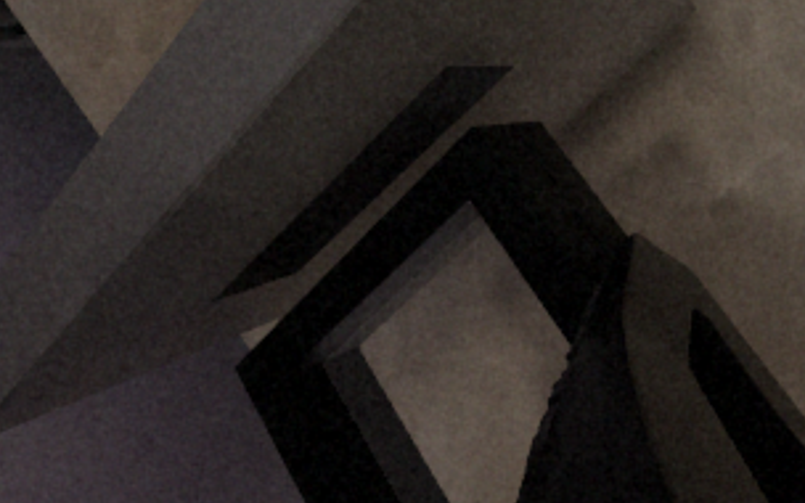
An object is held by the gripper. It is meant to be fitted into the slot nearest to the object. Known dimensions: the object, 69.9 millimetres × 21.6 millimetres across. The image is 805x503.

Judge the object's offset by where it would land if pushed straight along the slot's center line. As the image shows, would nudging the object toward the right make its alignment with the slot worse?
No
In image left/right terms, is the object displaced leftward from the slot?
Yes
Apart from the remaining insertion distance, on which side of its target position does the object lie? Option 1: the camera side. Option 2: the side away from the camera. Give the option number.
1
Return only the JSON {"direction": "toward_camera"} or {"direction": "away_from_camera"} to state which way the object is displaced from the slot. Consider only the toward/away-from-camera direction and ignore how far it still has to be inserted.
{"direction": "toward_camera"}
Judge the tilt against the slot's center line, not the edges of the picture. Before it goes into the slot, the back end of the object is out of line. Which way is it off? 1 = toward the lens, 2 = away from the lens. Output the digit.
1
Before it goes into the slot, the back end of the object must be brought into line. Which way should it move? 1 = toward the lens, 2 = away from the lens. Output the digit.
2
